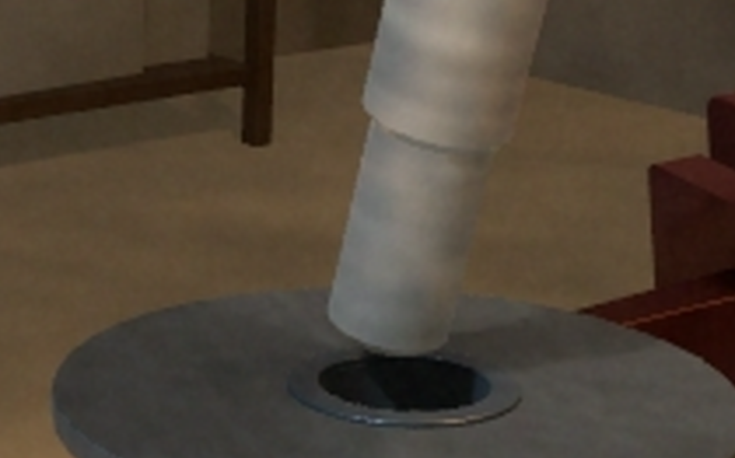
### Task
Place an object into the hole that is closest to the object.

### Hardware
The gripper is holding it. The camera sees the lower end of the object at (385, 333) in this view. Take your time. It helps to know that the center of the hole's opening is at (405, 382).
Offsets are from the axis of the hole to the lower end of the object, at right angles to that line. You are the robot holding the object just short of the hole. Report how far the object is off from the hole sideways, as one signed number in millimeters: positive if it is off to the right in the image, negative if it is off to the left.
-2 mm
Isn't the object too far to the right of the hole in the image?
No
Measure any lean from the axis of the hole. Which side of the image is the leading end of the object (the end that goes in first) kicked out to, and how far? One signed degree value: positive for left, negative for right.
10°
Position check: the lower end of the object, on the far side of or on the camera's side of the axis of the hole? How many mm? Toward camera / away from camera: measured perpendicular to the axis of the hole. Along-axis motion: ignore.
Far side, 3 mm
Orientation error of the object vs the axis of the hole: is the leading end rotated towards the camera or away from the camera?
Away
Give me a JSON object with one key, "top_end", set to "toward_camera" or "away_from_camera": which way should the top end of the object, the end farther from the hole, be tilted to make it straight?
{"top_end": "away_from_camera"}
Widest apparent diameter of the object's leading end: 123 px
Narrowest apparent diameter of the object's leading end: 52 px
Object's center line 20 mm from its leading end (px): (441, 104)
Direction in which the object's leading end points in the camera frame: [-0.24, 0.87, 0.44]
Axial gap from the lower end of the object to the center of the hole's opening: 3 mm
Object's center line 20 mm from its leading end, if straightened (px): (398, 89)
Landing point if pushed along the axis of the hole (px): (384, 367)
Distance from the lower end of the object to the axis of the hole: 4 mm
